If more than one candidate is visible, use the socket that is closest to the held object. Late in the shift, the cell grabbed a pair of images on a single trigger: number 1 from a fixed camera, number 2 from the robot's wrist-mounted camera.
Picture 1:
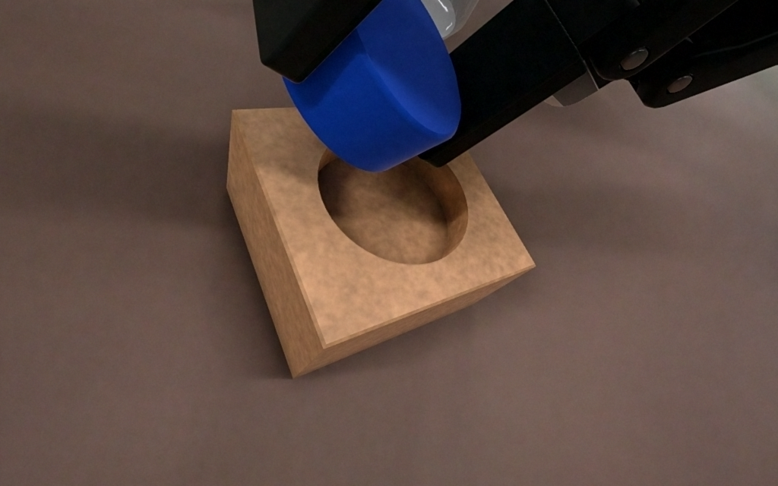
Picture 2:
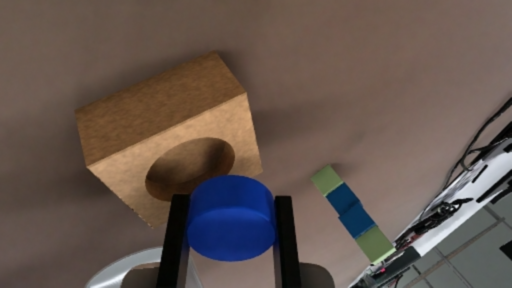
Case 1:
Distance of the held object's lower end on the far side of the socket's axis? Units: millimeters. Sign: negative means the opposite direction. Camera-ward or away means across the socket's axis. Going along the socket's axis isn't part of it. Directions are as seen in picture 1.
8.0
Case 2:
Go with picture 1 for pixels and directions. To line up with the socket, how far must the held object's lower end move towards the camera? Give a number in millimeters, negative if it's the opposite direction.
8.0
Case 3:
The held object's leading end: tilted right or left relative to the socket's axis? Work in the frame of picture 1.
Left
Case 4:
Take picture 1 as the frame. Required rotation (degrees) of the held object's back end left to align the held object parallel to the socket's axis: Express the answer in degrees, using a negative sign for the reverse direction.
27
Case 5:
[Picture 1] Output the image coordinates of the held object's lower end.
(349, 89)
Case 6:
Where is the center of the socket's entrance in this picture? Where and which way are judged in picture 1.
(398, 190)
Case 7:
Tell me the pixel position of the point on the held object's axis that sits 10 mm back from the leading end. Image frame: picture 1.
(384, 64)
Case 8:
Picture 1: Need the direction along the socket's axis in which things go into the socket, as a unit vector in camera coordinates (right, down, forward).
[-0.38, 0.46, 0.80]
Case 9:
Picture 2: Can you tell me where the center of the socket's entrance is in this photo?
(192, 171)
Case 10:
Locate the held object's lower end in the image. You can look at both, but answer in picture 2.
(232, 205)
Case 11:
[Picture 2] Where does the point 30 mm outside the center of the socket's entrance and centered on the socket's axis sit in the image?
(221, 232)
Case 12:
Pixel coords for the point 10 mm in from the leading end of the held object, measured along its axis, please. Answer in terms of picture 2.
(231, 223)
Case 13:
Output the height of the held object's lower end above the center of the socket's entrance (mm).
12.1
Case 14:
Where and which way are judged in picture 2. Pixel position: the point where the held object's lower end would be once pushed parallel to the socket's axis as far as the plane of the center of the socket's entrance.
(221, 185)
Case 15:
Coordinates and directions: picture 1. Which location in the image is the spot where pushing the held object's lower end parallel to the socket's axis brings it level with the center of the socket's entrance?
(334, 128)
